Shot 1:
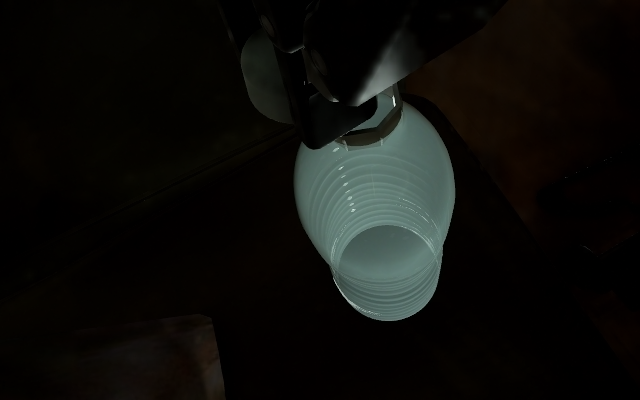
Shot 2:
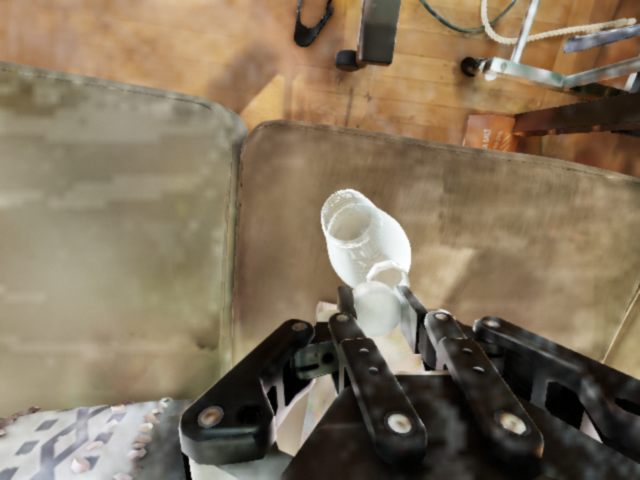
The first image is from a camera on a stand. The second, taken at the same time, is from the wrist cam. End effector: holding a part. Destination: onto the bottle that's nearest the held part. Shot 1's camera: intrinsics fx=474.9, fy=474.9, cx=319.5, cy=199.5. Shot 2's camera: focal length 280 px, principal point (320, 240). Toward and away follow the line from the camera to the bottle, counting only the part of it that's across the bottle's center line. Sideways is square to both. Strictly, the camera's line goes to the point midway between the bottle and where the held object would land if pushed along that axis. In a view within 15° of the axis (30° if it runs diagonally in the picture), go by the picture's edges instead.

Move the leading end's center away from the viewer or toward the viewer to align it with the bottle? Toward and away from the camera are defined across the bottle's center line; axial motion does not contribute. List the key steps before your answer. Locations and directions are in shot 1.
Shot 1: leading end at (300, 83), bottle at (357, 98)
Shot 2: leading end at (371, 305), bottle at (389, 284)
Let g be the gap along the axis, d the offset away from shot 1's camera, and s the offset to the right in shot 1
s ≈ -14.2 mm
In shot 1 it looks 7.2 mm out along the axis: 0.59 g + 0.8 d + 0.07 s = 7.2
In shot 2 it looks 5.2 mm out along the axis: 0.51 g - 0.69 d - 0.51 s = 5.2
Solving: g = 4.9 mm, d = 6.6 mm
So: toward
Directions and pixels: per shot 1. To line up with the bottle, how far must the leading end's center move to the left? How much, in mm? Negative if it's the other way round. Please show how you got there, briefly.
Leading end at (300, 83), bottle at (357, 98)
Gap along the axis ≈ 5.0 mm
Pushed straight on, it lands at (304, 94)
Its miss has a component of 50.2 px to the left
Scale that way ≈ 3.54 px/mm
Offset = 50.2 / 3.54 = 14.2 mm
So: -14.2
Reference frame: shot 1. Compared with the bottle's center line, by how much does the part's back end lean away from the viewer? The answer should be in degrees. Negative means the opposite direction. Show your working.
If it were straight, the part would be seen about 40° from end-on
It's seen about 45° from end-on
Its back end leans 45 - 40 = 5° away from the viewer, so its leading end points toward the viewer
So: +5
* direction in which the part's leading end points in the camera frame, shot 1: [0.06, 0.51, 0.86]
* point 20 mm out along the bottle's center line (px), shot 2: (400, 301)
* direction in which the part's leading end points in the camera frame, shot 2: [-0.01, -0.15, 0.99]
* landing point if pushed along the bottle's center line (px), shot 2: (369, 300)
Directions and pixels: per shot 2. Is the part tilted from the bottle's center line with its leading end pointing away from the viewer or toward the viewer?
away
